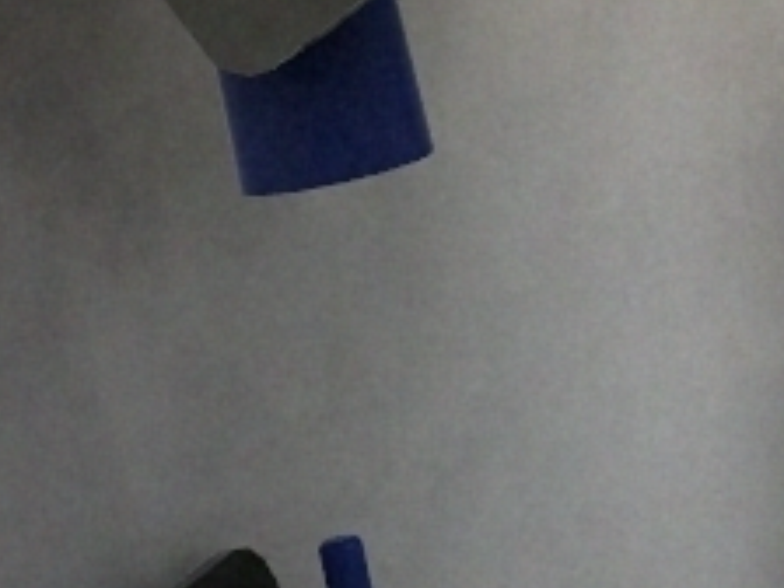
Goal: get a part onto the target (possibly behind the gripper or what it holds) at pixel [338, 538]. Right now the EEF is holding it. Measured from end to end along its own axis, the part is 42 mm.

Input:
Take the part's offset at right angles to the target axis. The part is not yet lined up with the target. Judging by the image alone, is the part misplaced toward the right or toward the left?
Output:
Toward the right
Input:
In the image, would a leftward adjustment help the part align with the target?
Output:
Yes
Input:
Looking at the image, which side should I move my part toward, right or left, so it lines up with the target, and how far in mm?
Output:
Left, 8.0 mm
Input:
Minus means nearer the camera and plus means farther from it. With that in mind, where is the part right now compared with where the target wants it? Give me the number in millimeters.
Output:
-3.2 mm
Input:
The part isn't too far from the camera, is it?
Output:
No, it isn't.
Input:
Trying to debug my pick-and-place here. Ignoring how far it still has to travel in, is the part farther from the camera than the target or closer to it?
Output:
Closer
